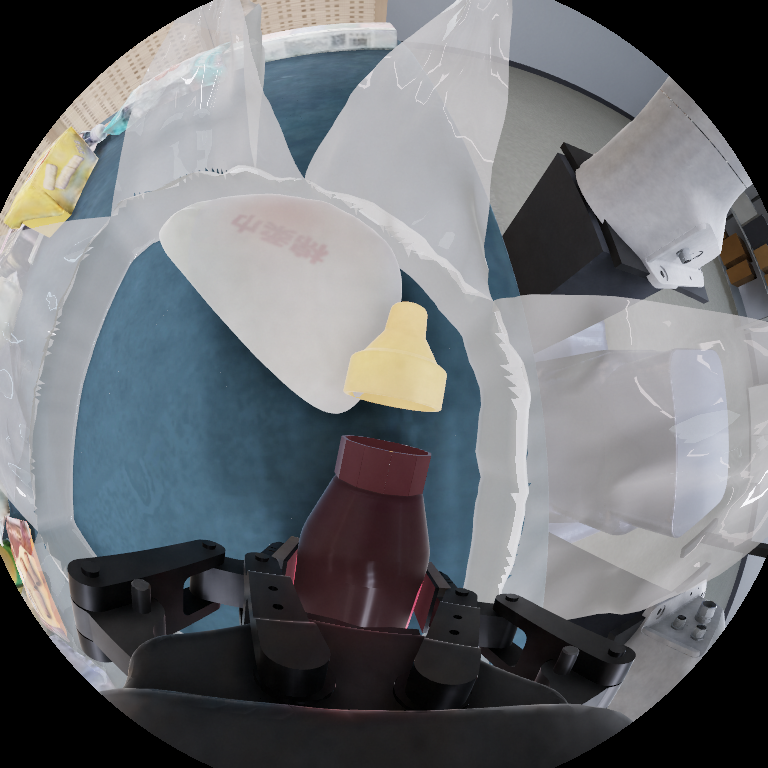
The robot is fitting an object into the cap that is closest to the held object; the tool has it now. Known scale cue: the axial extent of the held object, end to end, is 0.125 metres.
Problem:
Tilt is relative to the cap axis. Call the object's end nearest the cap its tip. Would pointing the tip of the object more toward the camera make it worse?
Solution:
Yes
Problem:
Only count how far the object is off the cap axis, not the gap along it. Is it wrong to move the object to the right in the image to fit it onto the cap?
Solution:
Yes
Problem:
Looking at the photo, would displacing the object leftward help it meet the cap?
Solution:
Yes
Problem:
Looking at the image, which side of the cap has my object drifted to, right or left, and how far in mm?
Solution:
Right, 1.6 mm
